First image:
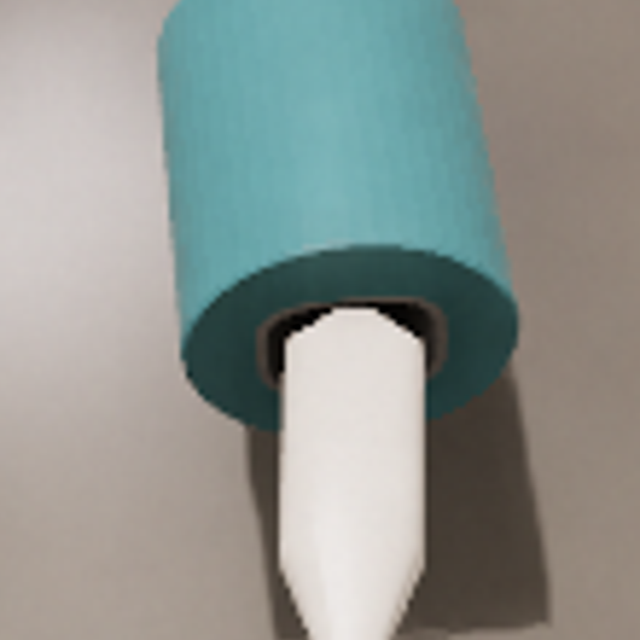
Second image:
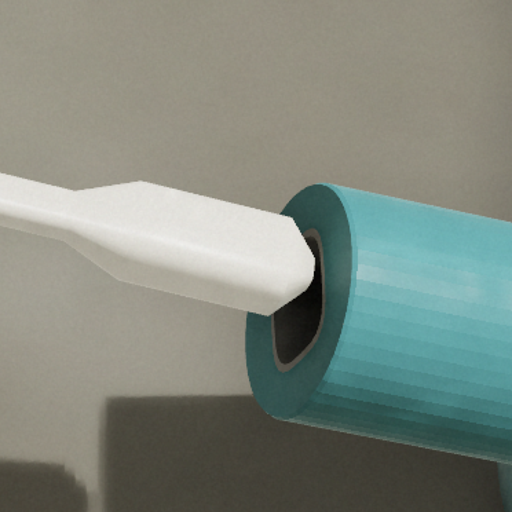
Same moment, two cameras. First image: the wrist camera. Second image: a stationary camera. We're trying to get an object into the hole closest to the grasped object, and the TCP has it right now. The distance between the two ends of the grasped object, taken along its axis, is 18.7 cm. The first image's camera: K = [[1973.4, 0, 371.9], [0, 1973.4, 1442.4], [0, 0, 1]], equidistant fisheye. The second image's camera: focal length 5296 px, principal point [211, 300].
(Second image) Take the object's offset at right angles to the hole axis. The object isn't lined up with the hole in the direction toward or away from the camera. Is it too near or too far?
Too near
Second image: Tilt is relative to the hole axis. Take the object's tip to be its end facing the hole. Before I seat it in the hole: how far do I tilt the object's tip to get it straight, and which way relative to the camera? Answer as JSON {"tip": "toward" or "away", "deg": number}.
{"tip": "away", "deg": 9}
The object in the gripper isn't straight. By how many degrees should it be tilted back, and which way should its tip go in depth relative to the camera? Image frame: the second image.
9°, tip away from the camera
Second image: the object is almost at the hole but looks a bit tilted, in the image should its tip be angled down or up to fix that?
its tip should be angled up.
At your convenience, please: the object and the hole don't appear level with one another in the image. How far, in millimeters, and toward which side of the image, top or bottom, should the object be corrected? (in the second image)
Toward the bottom, 3.6 mm
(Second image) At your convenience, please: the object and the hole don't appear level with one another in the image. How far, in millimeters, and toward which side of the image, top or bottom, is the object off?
Toward the top, 3.6 mm
